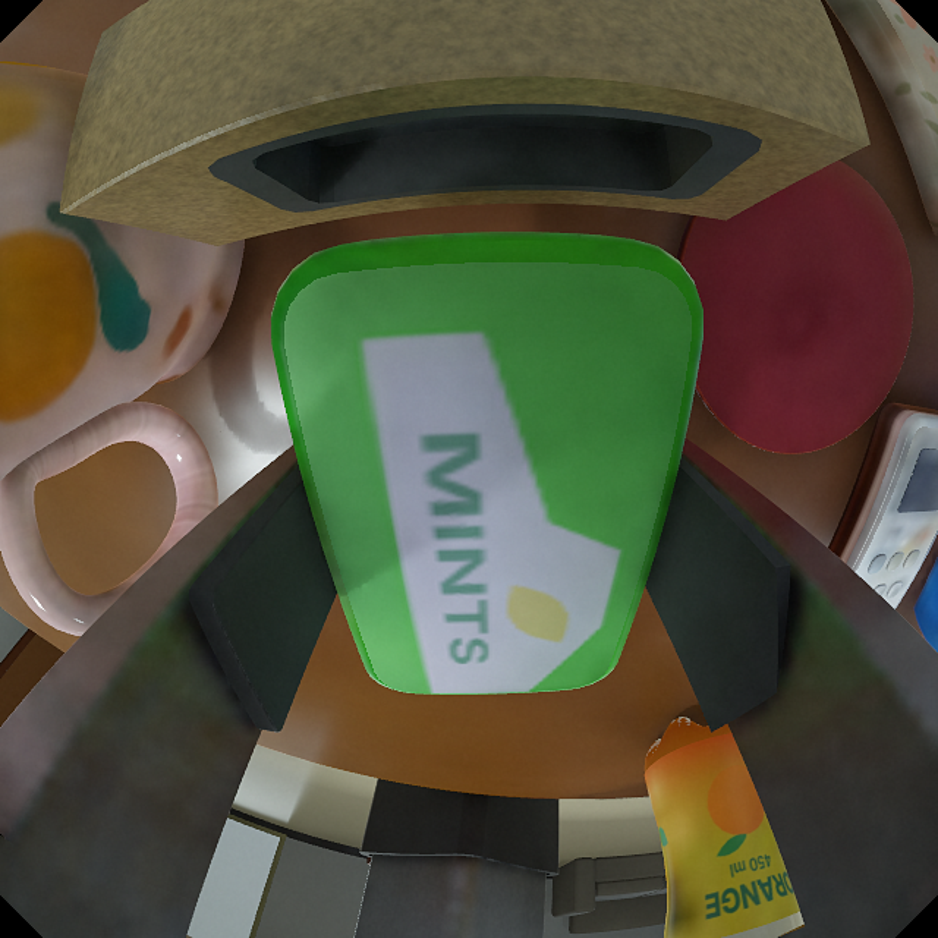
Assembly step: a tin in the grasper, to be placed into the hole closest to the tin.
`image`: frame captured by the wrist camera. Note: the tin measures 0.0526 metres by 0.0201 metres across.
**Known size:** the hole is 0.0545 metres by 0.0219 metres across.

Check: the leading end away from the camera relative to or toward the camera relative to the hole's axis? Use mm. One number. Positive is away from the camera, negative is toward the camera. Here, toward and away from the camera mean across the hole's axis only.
0.1
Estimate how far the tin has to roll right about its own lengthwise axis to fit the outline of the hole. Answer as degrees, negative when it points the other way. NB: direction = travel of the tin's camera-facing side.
-5
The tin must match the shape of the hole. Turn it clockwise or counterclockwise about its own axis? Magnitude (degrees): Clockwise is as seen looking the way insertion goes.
5° counterclockwise
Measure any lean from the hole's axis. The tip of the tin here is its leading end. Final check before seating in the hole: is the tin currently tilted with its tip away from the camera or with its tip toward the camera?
It is tilted with its tip 16° toward the camera.
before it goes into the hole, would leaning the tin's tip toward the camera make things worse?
yes
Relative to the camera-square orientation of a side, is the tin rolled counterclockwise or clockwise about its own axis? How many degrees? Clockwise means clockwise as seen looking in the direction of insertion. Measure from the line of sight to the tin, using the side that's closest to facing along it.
1° clockwise
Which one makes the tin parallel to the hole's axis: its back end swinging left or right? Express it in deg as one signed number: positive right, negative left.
0
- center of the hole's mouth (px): [480, 156]
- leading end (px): [485, 232]
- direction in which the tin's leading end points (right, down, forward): [-0.04, -0.85, -0.52]
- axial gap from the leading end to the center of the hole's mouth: 10.7 mm
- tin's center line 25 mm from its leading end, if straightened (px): [489, 431]
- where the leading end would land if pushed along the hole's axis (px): [483, 156]
